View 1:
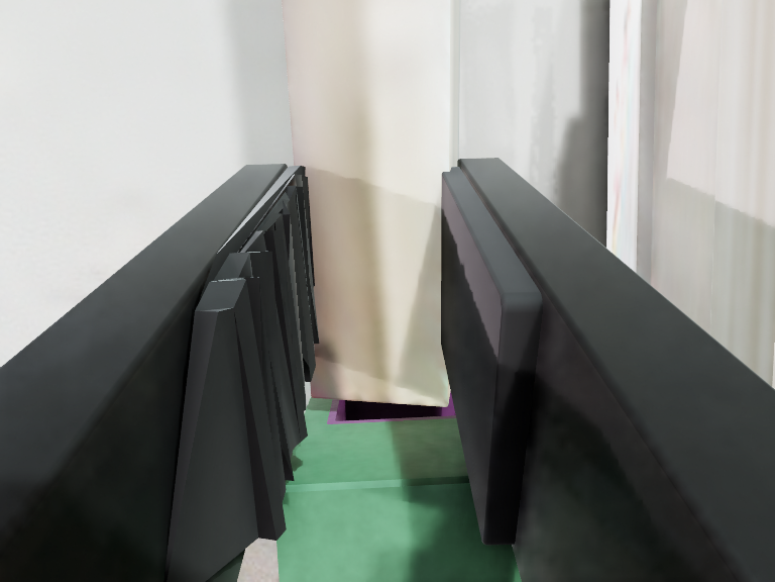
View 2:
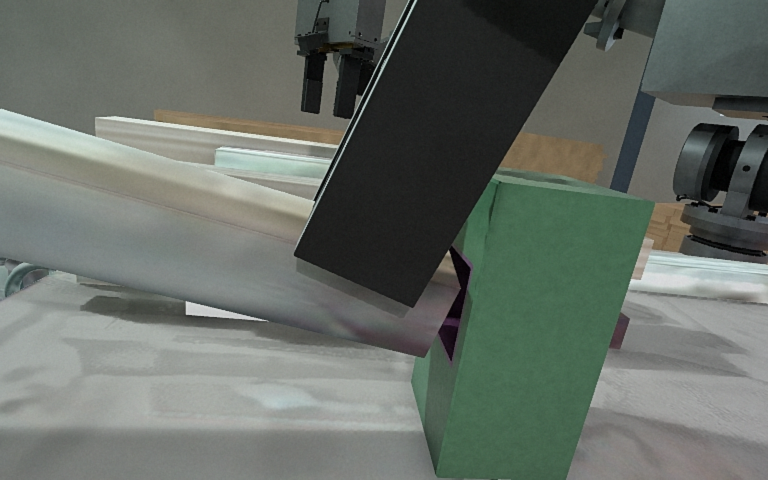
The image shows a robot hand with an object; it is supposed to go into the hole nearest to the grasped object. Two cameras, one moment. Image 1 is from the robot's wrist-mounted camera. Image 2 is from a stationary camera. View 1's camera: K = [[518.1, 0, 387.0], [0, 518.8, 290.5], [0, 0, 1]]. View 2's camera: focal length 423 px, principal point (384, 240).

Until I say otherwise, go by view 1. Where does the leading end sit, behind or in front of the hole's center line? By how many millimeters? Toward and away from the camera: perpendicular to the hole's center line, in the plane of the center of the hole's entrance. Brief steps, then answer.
View 1: leading end at (390, 373), hole at (408, 393)
View 2: leading end at (435, 296), hole at (448, 295)
Let g be the gap along the axis, d the offset away from view 1's camera, and s the offset to the right in view 1
s ≈ -3.3 mm
In view 1 it looks 4.0 mm out along the axis: 0.95 g + 0.3 d + 0.01 s = 4.0
In view 2 it looks 0.7 mm across the axis (down is positive): 0.9 d - 0.43 s = 0.7
Solving: g = 4.5 mm, d = -0.8 mm
Answer: 0.8 mm in front
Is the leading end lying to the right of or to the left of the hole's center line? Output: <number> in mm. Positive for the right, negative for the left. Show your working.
Leading end at (390, 373), hole at (408, 393)
Gap along the axis ≈ 4.5 mm
Pushed straight in, it lands at (391, 395)
Its miss has a component of 17.2 px to the left
Scale that way ≈ 5.15 px/mm
Offset = 17.2 / 5.15 = 3.3 mm
Answer: -3.3
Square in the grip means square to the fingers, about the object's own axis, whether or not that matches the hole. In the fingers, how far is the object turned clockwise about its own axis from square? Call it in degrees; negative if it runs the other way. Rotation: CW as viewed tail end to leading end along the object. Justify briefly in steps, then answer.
Across its leading end, its midline runs from (330, 369) to (452, 376)
Square in the fingers, that would run from (327, 374) to (452, 371)
So it's rolled about 11° clockwise
Answer: 11
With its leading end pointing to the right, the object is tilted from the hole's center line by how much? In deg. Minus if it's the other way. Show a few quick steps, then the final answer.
Leading end at (390, 373)
50 mm back along its center line: (382, 96)
If it were straight, that would be at (379, 104)
The difference has a component of 4.2 px to the right
At about 5.76 px/mm, that's 4.2 / 5.76 = 0.7 mm
Its tail end leans asin(0.7 / 50) = 1° that way, so its leading end points to the left
Answer: -1
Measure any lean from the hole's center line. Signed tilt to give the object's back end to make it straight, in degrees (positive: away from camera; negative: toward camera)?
+10°
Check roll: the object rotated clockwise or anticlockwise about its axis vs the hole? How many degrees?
13 degrees clockwise
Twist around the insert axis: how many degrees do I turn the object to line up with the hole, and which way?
13°, counterclockwise
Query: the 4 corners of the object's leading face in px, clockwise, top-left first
(346, 346), (456, 351), (448, 408), (310, 398)
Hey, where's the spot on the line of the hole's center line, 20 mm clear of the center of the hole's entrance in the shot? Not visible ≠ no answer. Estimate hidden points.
(404, 291)
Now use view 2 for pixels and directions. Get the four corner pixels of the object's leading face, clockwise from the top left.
(446, 239), (461, 288), (424, 359), (416, 303)
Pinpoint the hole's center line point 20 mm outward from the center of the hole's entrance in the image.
(379, 289)
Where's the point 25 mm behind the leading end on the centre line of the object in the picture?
(349, 273)
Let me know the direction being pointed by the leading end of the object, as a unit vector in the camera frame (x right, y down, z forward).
[0.95, 0.27, 0.18]
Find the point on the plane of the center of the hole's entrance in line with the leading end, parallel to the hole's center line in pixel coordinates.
(451, 298)
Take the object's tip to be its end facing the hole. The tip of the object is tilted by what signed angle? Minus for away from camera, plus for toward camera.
-4°
